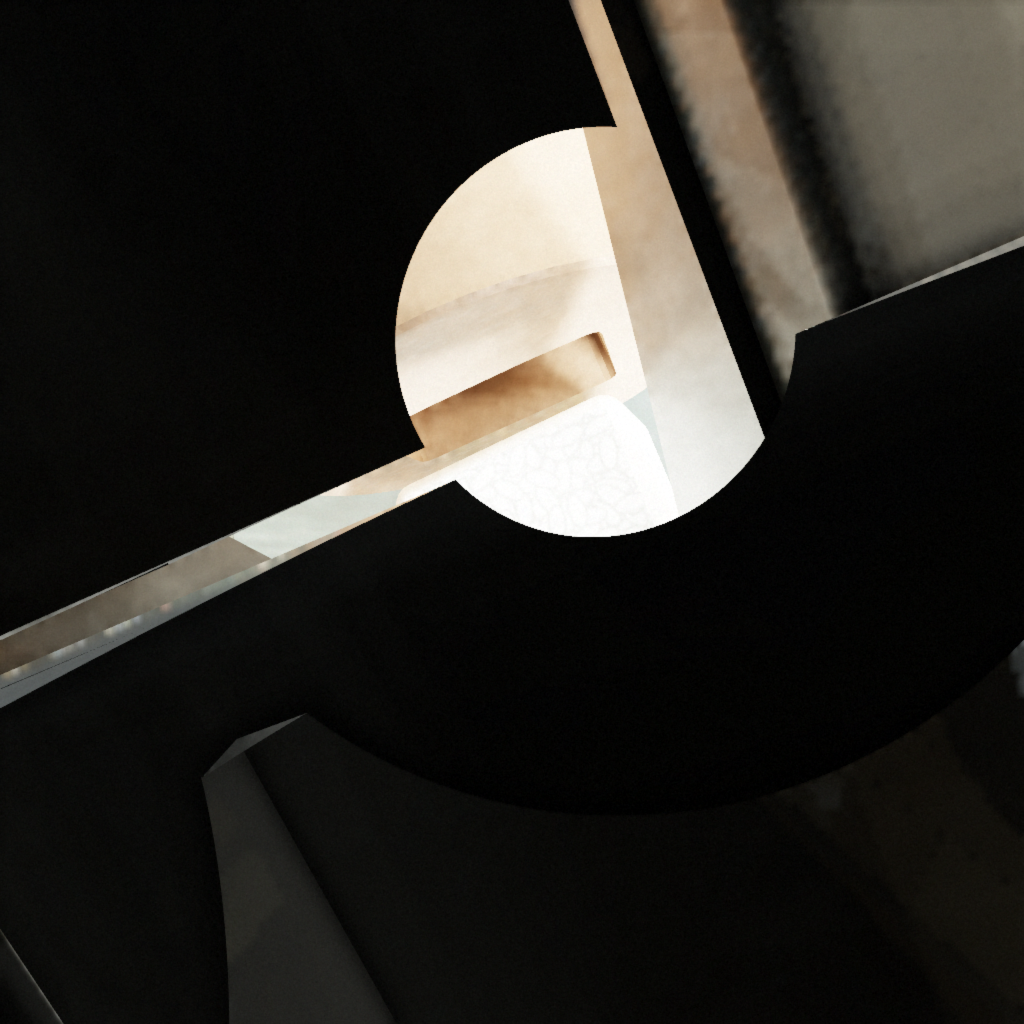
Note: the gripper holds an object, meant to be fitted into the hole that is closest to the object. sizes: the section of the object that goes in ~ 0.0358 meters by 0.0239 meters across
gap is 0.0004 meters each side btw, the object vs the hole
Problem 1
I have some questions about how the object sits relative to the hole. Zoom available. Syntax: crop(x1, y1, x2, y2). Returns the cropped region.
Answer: crop(240, 220, 650, 630)
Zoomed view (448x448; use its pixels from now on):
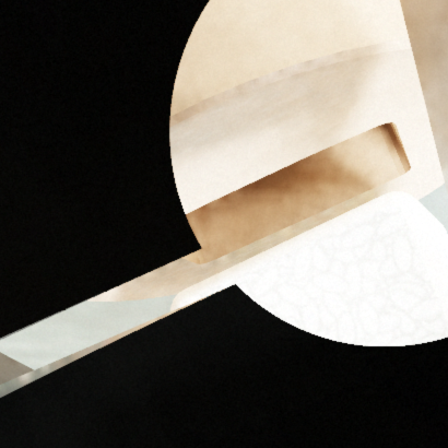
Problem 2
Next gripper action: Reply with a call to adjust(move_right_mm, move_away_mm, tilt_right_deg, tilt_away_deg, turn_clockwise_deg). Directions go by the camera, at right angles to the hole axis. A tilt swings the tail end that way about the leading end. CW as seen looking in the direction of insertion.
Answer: adjust(-0.4, 0.2, 0, 0, 6)
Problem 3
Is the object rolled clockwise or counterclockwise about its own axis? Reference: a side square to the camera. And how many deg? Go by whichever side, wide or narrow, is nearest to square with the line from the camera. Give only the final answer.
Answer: counterclockwise, 15°
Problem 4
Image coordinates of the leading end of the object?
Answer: (305, 251)
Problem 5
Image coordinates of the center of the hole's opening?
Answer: (283, 202)
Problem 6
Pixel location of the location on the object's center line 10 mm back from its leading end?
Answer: (331, 318)
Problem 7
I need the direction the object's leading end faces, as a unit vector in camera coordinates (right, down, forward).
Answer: [-0.35, -0.92, 0.16]
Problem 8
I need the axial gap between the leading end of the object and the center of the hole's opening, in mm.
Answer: 8.0 mm
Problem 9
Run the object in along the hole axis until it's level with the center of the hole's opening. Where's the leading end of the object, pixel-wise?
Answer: (285, 200)
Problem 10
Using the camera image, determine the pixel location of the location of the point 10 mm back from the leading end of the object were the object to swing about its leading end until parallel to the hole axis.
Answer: (331, 318)
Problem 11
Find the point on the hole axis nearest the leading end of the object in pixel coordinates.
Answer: (303, 253)
